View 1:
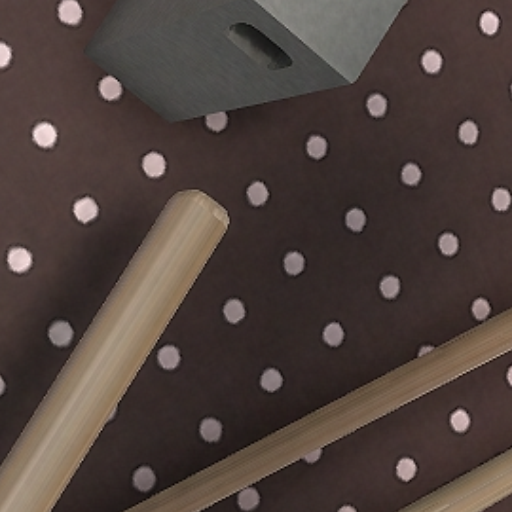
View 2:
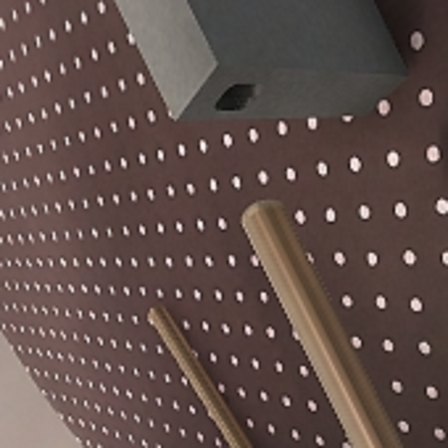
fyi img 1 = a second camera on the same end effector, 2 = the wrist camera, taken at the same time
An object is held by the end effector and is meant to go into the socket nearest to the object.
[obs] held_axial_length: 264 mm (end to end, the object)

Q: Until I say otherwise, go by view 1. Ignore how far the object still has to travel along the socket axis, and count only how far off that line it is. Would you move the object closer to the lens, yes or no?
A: No
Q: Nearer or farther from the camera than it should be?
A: nearer
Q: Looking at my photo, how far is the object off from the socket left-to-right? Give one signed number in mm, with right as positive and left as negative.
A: +4.6 mm
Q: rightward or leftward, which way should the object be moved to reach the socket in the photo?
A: leftward
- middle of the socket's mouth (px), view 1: [258, 46]
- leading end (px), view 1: [206, 200]
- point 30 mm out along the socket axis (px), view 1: [126, 251]
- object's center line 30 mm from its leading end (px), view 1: [66, 423]
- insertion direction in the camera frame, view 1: [0.52, -0.83, 0.20]
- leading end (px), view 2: [258, 205]
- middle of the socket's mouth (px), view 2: [239, 97]
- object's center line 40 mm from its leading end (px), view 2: [362, 415]
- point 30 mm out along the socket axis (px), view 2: [311, 243]
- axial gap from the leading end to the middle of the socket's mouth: 21.8 mm
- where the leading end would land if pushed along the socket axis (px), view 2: [201, 90]
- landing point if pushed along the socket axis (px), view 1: [304, 46]
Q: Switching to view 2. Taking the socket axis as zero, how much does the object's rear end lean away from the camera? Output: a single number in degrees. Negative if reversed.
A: 0
